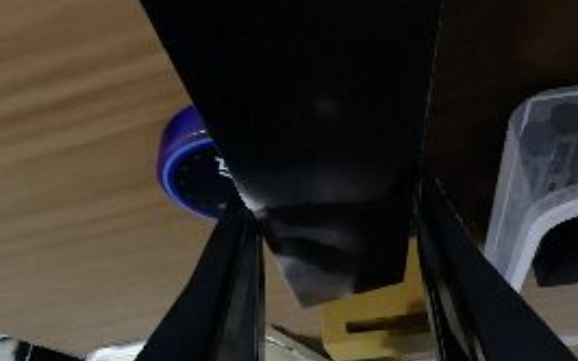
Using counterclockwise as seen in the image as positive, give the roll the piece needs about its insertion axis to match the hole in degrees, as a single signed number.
-10
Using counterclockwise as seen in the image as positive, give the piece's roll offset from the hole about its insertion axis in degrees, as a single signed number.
10
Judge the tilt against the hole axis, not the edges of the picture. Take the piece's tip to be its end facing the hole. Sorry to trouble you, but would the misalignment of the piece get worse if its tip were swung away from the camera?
Yes
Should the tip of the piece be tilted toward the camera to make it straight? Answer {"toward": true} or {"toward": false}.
{"toward": true}
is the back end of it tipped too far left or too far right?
right
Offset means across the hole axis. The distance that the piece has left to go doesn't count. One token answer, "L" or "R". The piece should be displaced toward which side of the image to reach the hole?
R
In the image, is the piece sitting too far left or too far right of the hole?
Left
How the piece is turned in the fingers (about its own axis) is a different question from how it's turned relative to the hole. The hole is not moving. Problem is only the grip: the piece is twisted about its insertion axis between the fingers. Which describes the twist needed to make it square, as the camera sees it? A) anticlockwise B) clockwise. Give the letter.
B
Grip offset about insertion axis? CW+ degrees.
-10°
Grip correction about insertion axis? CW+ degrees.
+10°
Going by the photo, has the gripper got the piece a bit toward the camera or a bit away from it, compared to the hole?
A bit away from the camera, 11 mm.
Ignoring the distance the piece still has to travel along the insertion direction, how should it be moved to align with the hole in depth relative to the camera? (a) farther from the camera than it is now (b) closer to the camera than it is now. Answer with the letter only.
b
